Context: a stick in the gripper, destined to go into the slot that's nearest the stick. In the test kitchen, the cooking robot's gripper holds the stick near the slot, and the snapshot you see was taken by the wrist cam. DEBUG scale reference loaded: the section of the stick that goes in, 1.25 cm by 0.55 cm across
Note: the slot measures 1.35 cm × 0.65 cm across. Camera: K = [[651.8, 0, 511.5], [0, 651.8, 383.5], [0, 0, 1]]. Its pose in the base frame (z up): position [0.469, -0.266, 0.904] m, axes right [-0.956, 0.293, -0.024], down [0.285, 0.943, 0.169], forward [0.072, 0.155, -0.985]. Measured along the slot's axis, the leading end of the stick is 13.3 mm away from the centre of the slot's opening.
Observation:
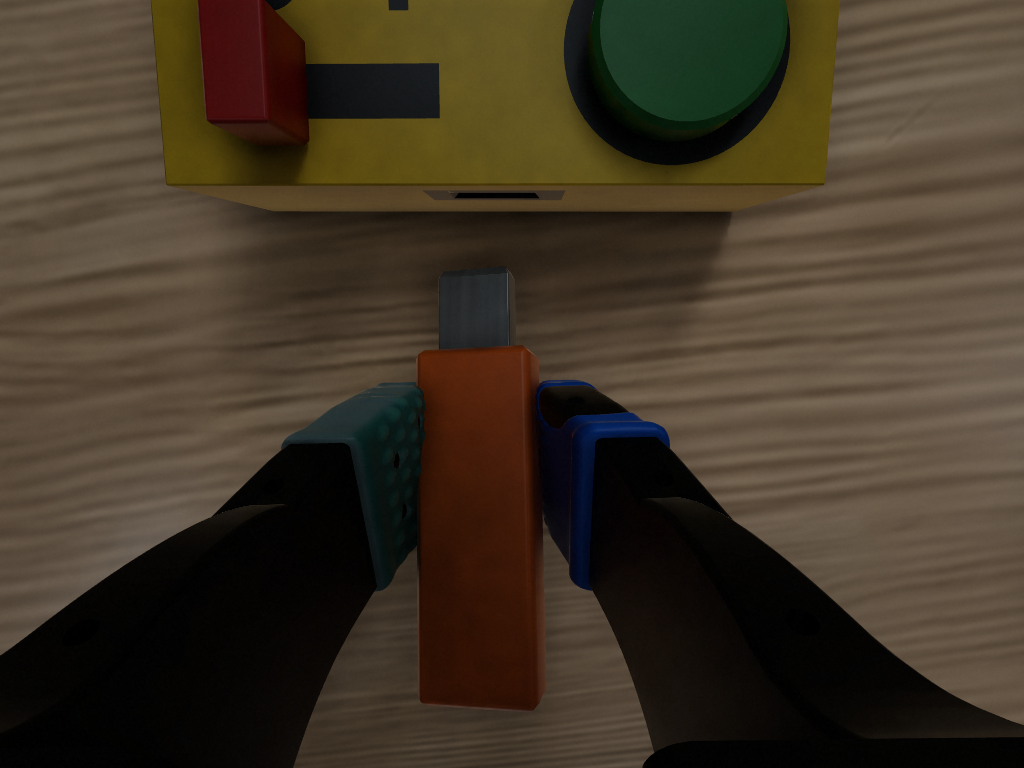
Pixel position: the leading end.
(476, 271)

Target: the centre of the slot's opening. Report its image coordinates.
(495, 195)

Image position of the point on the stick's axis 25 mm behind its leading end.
(478, 414)

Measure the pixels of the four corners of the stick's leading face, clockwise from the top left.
(437, 269), (508, 264), (515, 272), (447, 277)

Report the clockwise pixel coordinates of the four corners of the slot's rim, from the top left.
(452, 193), (537, 192), (536, 197), (457, 198)

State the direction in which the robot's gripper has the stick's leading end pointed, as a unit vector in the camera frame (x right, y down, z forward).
[-0.02, -1.00, 0.10]

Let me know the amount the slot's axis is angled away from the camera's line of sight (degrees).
84

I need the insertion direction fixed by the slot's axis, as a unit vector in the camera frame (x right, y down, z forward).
[0.00, -0.99, -0.17]

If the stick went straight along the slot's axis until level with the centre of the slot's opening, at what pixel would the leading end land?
(476, 192)

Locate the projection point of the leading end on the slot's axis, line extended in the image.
(496, 271)

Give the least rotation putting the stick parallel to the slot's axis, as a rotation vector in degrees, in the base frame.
[-14, 4, -2]

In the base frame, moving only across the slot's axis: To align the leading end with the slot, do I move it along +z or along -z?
-z

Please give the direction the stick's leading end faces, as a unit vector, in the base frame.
[-0.26, -0.93, -0.26]

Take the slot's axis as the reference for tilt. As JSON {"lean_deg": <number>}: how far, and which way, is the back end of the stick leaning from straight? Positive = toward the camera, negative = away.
{"lean_deg": 15}

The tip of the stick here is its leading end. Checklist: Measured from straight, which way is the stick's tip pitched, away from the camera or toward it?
The tip is pitched 15° away from the camera.

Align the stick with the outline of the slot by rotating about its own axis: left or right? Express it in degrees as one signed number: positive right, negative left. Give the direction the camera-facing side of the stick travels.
11

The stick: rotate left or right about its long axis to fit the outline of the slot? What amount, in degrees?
11° right

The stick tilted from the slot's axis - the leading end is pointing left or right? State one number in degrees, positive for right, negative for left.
-1

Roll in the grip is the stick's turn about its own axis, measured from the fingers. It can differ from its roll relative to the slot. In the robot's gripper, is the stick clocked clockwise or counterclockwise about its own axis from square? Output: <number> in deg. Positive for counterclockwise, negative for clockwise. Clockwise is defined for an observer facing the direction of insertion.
11

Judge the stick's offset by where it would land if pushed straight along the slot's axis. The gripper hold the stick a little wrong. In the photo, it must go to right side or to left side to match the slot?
Right side

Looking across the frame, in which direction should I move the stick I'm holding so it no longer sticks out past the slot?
To the right.
